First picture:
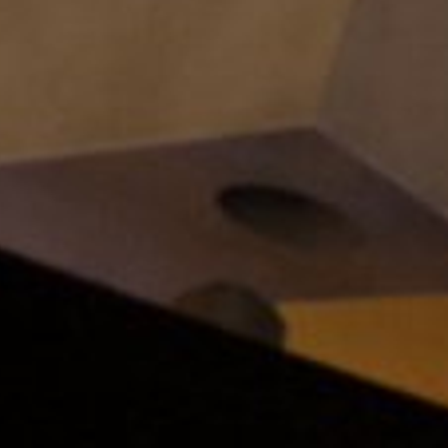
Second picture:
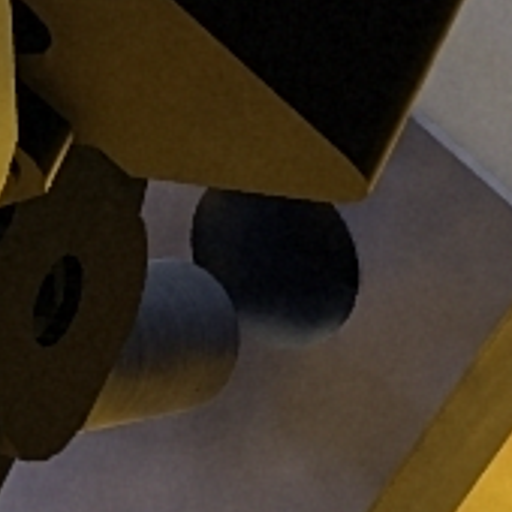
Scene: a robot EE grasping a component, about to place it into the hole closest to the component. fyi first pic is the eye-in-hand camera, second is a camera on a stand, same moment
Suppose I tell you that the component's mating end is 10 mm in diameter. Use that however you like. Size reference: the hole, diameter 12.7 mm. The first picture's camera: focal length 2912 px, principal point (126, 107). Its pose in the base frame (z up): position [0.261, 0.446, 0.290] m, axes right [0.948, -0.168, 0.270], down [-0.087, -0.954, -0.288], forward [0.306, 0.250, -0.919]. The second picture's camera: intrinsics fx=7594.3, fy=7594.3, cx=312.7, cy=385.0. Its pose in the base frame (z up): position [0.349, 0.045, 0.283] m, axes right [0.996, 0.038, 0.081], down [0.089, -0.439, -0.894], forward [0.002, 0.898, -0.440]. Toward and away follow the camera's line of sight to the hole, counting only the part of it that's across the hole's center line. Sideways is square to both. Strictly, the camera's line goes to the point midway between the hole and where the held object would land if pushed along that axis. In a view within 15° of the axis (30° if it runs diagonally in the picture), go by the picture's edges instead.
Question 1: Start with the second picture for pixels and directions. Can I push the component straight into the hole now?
Not yet. Swing the component's back end 11 degrees toward the bottom of the picture and 11 degrees further from the camera, pivoting on its leading end. Move the component 3.6 mm nearer to the camera. Then slide it straight in.

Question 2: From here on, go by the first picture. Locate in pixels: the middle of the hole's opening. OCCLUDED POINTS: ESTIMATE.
(291, 219)

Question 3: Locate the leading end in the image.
(230, 307)

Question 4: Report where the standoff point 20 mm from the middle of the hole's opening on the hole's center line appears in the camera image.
(222, 445)

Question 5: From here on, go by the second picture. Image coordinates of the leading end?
(182, 333)

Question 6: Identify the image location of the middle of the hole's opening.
(274, 257)

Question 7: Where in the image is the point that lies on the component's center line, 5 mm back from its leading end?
(145, 340)

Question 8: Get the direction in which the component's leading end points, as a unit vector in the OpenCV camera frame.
[0.46, -0.09, 0.88]

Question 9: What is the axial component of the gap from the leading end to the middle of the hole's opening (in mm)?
8.0 mm

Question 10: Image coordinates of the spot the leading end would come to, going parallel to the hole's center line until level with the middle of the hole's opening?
(245, 292)

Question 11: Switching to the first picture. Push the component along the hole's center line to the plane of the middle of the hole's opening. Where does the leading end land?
(258, 220)

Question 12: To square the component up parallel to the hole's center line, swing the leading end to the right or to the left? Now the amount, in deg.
right, 3 degrees

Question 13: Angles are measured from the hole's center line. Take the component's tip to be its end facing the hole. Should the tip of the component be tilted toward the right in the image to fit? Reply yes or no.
yes

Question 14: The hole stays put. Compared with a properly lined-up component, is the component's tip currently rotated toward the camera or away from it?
The tip is rotated 15° away from the camera.

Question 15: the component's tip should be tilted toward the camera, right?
yes
